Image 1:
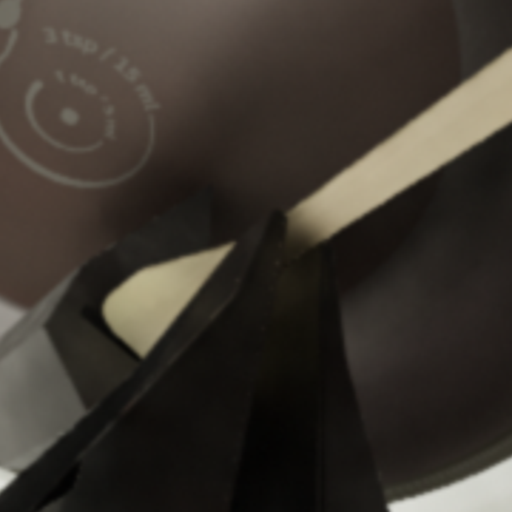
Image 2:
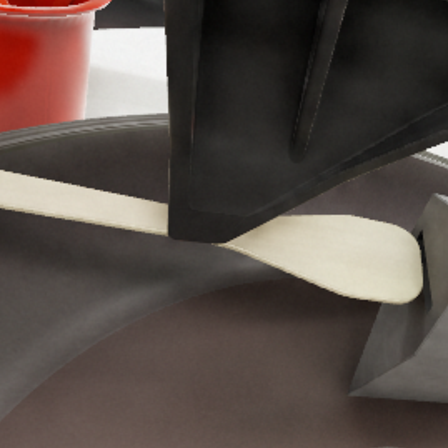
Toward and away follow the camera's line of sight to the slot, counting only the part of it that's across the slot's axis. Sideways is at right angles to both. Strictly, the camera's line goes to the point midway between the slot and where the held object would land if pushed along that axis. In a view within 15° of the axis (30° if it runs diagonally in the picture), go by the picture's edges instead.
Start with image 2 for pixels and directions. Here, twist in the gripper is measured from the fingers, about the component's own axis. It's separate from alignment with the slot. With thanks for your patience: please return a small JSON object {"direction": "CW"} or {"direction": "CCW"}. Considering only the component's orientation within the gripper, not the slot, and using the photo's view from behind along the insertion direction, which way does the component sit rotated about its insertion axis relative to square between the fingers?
{"direction": "CW"}
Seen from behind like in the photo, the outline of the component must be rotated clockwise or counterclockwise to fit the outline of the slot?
counterclockwise
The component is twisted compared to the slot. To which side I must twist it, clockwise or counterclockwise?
Counterclockwise
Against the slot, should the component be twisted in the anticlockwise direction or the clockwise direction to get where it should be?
anticlockwise
